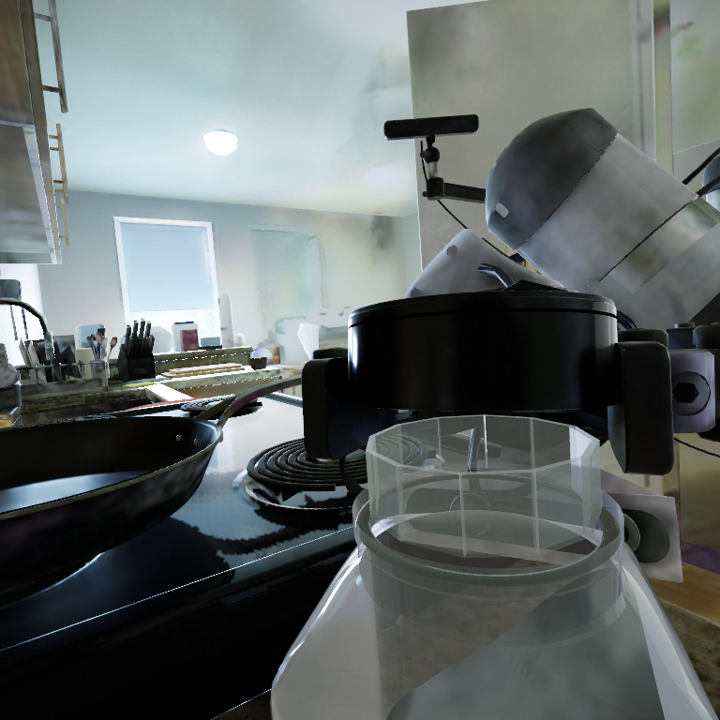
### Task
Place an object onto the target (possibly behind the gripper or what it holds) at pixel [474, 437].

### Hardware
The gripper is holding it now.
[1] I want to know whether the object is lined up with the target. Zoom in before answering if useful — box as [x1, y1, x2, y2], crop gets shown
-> [300, 210, 700, 610]
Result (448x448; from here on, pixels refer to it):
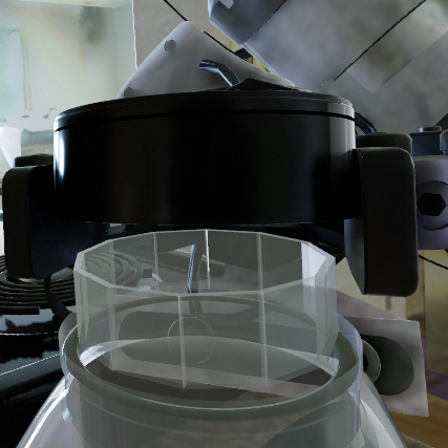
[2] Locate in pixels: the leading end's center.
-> [195, 214]
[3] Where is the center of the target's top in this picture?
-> [195, 255]
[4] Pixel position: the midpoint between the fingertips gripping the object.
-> [168, 232]
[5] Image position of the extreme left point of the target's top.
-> [74, 256]
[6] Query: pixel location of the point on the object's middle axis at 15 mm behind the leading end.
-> [193, 137]
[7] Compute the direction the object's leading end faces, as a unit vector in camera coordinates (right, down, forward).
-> [0.02, 1.00, -0.03]
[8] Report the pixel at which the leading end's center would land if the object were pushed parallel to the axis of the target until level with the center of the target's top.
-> [197, 255]
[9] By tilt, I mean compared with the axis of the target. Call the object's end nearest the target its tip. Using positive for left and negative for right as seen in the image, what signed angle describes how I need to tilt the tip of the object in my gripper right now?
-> -2°
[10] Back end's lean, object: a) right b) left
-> a
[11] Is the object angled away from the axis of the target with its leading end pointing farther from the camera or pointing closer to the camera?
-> closer
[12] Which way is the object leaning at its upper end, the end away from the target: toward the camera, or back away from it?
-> Back away from it
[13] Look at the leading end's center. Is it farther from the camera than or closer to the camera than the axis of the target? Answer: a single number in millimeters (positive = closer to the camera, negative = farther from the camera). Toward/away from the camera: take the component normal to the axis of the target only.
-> 0.2
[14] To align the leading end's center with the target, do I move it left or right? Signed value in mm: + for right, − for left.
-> -0.4
